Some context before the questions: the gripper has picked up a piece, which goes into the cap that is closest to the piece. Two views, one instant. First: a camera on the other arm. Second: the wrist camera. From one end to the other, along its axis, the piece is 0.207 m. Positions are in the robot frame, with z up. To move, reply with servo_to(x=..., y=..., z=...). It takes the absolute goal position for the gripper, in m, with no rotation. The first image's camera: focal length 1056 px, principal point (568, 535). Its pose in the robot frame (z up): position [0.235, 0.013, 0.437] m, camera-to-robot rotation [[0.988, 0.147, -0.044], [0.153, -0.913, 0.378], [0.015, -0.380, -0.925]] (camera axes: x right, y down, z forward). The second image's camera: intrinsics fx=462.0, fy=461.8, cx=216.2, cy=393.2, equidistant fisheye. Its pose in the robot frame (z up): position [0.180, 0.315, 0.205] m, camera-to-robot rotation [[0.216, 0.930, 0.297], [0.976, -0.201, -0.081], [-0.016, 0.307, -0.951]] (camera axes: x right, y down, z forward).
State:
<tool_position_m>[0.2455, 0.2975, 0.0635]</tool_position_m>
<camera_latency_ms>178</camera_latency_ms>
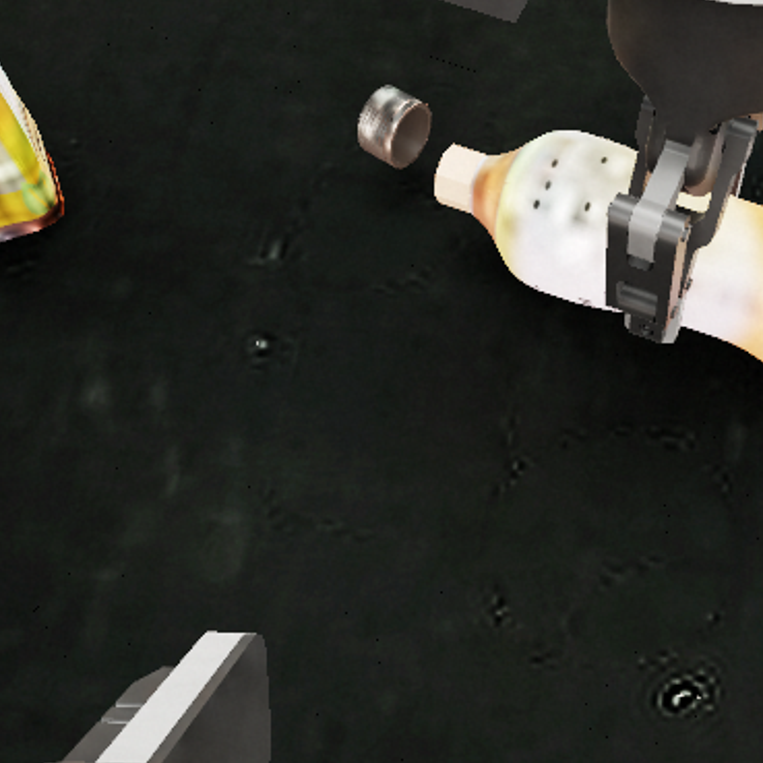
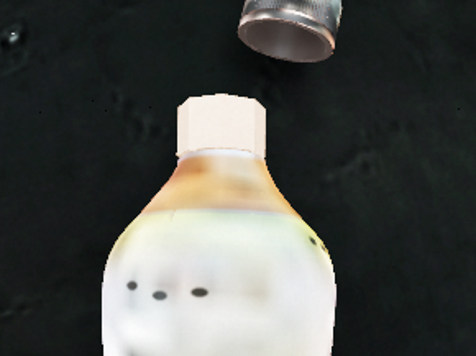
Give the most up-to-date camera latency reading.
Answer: 178 ms
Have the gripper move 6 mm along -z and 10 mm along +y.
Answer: servo_to(x=0.2455, y=0.3075, z=0.0575)
